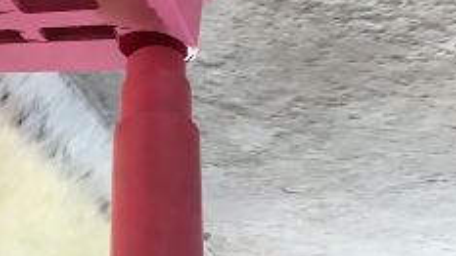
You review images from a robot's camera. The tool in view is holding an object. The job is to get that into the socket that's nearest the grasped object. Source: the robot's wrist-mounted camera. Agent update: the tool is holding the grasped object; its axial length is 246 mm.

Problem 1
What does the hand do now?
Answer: Swing the object's rear end 7° left and 14° to the far side, pivoting on its leading end. Shift the object 1.7 mm left. Then slide it straight in.
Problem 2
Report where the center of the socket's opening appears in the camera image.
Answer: (152, 48)
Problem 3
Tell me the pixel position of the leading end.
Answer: (156, 66)
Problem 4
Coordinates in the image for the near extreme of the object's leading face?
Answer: (158, 45)
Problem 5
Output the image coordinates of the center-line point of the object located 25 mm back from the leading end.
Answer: (156, 138)
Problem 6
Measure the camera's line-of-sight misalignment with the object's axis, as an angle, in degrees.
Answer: 50°
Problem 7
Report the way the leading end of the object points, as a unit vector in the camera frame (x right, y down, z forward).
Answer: [0.01, -0.93, 0.37]
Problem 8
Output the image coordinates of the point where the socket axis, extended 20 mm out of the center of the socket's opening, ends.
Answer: (143, 111)
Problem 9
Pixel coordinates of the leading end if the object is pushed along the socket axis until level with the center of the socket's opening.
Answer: (158, 49)
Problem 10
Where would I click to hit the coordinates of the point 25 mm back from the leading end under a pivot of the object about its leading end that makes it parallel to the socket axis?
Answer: (144, 146)
